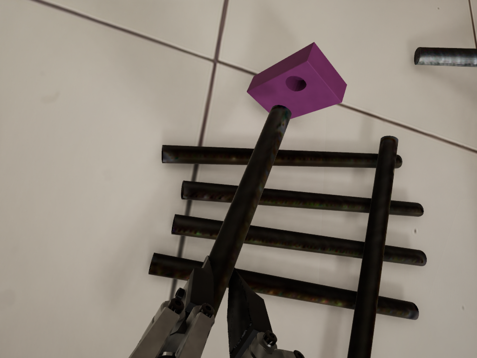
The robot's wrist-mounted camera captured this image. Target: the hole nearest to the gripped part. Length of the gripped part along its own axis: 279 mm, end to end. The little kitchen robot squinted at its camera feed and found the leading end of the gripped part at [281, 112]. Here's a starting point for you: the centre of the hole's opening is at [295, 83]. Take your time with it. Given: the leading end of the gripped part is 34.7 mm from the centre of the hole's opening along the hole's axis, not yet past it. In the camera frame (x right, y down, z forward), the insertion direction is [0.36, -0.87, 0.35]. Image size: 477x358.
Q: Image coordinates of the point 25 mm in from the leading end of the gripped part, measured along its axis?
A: [272, 135]
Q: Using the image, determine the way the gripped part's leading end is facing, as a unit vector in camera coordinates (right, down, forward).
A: [0.36, -0.83, 0.43]
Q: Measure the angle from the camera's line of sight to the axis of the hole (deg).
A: 48°
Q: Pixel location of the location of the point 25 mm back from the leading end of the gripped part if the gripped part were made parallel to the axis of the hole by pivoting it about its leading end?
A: [271, 136]
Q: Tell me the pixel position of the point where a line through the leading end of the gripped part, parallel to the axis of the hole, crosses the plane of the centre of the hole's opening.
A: [292, 82]
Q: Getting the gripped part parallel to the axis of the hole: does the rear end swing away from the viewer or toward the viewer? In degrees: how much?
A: Away, 5°
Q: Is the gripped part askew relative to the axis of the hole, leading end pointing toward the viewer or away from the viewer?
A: Away
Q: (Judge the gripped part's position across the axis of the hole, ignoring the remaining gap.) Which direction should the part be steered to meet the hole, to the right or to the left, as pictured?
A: It should be steered to the right.
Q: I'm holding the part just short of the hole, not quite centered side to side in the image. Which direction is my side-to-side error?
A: Leftward.
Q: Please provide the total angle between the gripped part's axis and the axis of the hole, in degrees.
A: 5°
